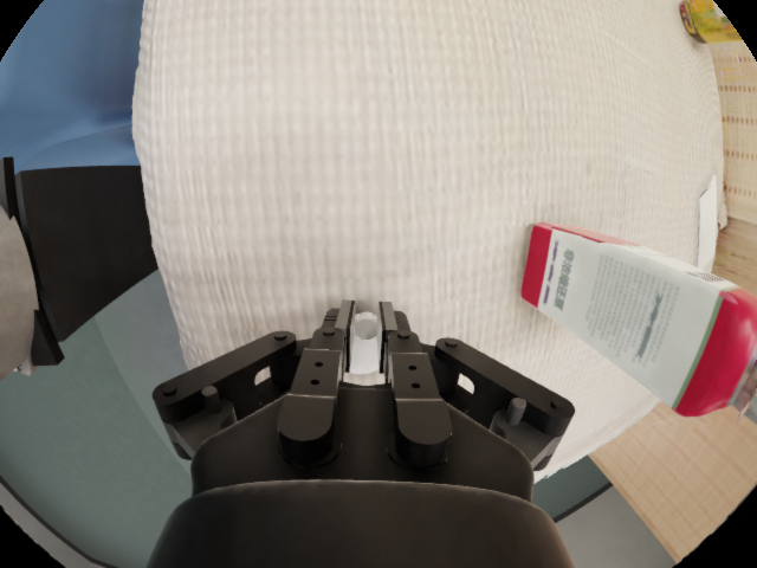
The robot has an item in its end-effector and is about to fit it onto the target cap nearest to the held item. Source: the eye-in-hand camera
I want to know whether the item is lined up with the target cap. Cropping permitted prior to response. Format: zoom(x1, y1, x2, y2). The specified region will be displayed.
zoom(230, 190, 440, 400)
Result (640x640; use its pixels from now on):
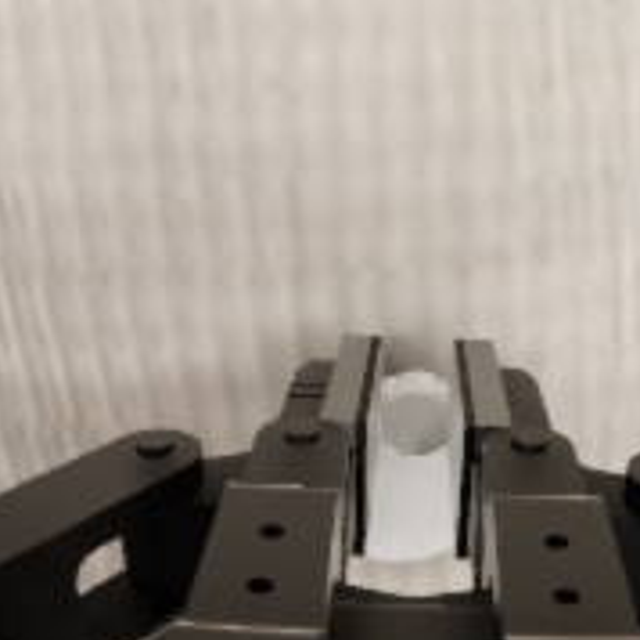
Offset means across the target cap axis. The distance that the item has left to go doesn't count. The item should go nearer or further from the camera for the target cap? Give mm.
Further, 19.5 mm.
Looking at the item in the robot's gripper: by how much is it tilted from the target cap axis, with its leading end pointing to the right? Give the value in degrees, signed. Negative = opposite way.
+7
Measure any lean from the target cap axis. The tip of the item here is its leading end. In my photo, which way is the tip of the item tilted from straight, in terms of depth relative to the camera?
Away from the camera
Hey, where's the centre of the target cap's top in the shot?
[408, 488]
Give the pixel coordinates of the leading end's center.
[416, 407]
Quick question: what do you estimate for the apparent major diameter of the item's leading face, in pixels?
77
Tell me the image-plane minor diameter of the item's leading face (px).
72
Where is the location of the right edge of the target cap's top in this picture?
[497, 460]
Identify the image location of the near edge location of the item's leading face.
[406, 371]
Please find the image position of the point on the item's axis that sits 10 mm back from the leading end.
[414, 425]
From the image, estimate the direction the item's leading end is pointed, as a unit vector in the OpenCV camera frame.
[-0.02, -0.17, 0.99]
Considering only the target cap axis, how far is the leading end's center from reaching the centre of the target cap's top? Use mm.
4.7 mm
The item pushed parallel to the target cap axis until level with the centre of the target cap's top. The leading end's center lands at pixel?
[412, 396]
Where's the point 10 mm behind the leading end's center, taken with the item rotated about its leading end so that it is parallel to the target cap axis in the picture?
[425, 434]
